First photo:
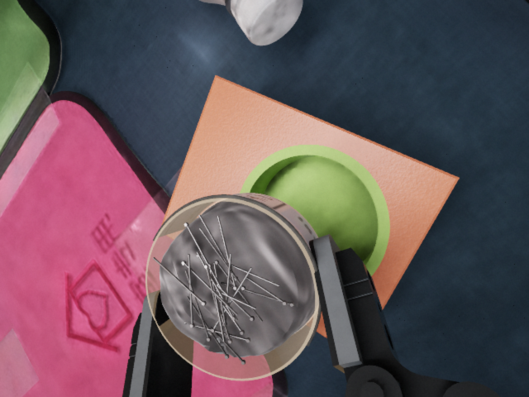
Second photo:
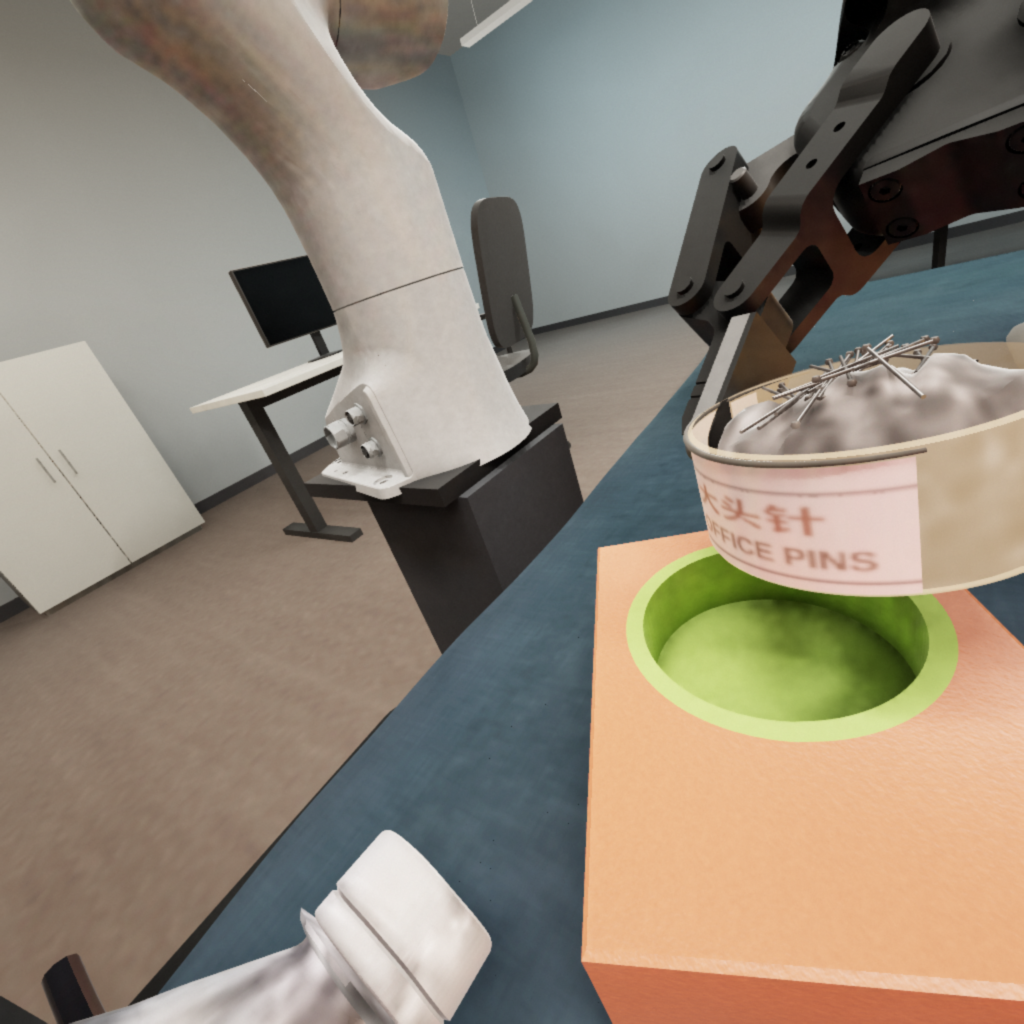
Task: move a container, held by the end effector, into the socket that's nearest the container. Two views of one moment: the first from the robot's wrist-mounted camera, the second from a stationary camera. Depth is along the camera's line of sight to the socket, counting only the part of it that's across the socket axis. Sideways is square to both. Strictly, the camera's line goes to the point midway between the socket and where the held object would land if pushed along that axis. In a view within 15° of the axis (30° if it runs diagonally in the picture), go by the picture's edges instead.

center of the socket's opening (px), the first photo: (305, 224)
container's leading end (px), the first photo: (250, 268)
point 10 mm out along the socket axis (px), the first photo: (299, 227)
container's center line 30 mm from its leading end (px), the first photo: (218, 296)
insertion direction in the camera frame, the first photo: [0.38, -0.08, 0.92]
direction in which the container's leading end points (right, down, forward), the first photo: [0.28, -0.08, 0.96]
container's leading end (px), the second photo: (861, 513)
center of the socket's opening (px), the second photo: (768, 616)
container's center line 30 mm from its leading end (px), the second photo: (847, 367)
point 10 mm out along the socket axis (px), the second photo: (765, 585)
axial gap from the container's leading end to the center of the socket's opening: 30.3 mm
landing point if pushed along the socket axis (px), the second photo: (860, 626)
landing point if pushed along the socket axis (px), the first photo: (277, 250)

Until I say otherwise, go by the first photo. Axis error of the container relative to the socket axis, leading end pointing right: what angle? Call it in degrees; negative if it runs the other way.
-5.7

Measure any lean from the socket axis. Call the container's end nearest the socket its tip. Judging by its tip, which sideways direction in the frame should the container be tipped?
Right

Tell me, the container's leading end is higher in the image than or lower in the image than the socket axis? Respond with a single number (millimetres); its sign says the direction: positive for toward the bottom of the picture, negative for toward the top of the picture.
13.4

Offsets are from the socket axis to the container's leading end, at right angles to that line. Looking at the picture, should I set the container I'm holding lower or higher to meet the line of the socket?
higher

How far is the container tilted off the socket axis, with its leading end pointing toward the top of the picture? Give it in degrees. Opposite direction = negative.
-0.4
